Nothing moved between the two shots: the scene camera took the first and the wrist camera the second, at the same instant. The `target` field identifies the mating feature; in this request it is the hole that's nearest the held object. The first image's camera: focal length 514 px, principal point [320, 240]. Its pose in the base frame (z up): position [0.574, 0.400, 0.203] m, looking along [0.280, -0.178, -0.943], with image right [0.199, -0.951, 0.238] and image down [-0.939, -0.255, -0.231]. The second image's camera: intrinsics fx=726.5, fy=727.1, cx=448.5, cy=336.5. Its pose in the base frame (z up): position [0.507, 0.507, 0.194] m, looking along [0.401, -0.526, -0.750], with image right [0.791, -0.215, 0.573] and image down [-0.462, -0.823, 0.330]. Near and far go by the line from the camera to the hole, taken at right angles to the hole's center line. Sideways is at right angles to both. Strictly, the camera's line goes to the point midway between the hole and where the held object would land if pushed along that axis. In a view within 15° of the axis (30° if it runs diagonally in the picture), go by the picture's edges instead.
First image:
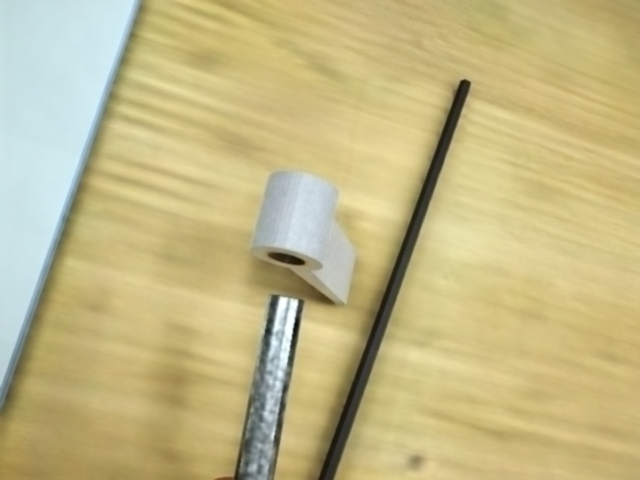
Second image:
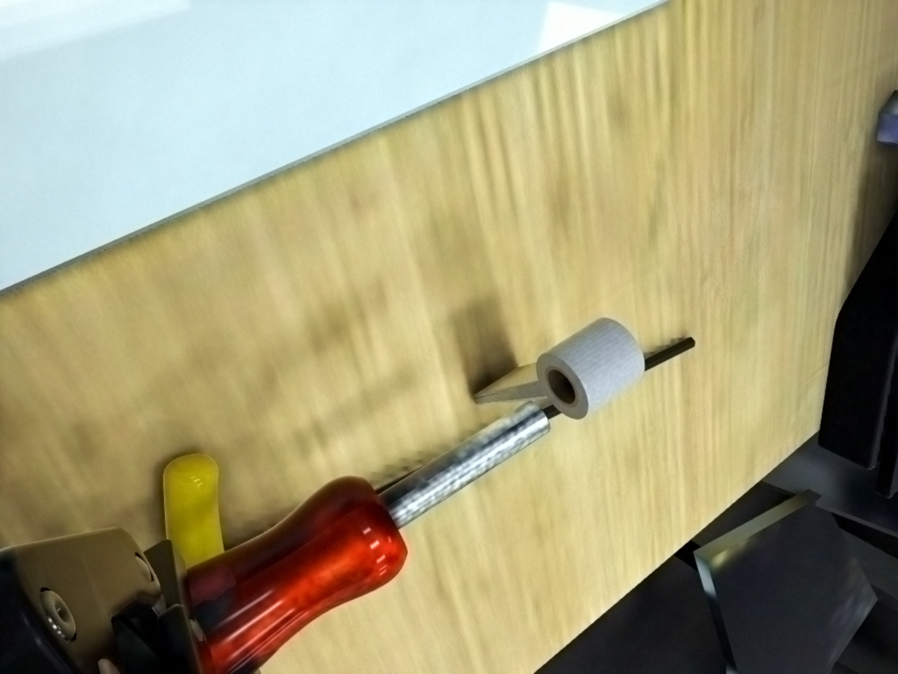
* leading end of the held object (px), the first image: [286, 297]
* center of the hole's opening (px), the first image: [286, 259]
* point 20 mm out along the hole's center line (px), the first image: [269, 328]
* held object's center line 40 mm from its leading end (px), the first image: [259, 450]
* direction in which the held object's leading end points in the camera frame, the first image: [0.17, -0.97, 0.17]
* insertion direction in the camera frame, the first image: [0.21, -0.94, 0.28]
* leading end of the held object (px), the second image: [539, 415]
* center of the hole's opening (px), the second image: [561, 386]
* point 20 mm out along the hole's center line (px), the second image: [507, 422]
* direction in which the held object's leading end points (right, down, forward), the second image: [0.83, -0.47, 0.29]
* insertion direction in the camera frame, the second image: [0.79, -0.45, 0.41]
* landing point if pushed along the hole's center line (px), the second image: [568, 396]
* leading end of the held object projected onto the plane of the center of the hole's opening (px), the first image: [295, 259]
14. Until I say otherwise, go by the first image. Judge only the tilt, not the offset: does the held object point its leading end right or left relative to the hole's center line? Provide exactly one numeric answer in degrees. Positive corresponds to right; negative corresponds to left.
-3
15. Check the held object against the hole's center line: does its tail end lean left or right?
right
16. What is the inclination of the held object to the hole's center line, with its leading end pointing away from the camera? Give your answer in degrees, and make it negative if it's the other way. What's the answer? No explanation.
-6
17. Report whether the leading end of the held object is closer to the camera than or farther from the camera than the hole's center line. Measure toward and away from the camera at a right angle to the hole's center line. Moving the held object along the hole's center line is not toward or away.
closer
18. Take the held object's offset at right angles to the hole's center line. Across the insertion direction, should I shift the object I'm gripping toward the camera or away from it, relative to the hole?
I should shift it away from the camera.
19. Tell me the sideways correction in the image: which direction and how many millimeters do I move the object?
Left, 2.5 mm
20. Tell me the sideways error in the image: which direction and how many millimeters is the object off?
Right, 2.5 mm
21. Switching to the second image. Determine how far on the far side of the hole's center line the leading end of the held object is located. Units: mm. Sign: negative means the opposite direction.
-0.2
